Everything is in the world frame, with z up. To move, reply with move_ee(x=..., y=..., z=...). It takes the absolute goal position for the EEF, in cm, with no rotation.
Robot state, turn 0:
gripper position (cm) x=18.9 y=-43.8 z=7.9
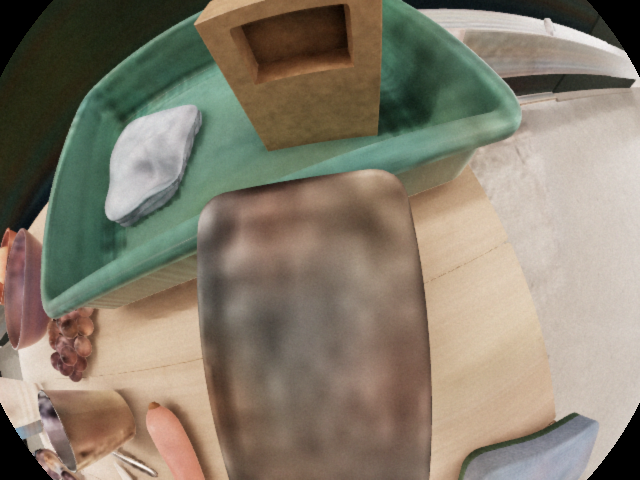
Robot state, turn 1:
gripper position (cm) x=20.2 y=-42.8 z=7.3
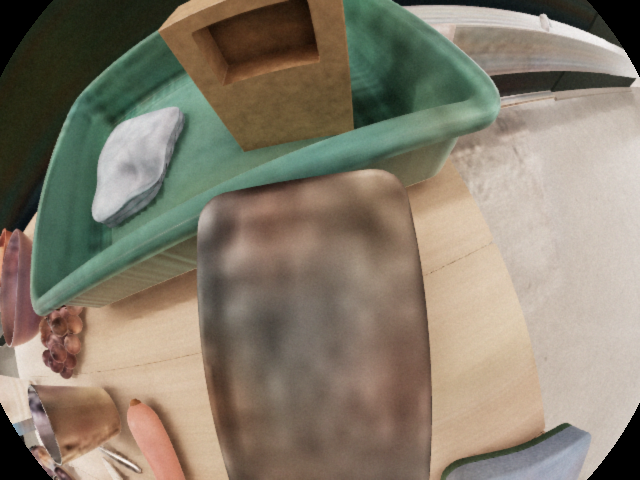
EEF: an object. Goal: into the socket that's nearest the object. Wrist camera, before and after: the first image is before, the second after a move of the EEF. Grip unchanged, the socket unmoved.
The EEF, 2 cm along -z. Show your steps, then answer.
Now at x=20.2 y=-42.8 z=7.3
Move by x=0.0 y=0.0 z=-2.0
x: 20.2 + 0.0 = 20.2
y: -42.8 + 0.0 = -42.8
z: 7.3 - 2.0 = 5.3
So: move_ee(x=20.2, y=-42.8, z=5.3)

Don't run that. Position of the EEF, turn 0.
x=18.9 y=-43.8 z=7.9
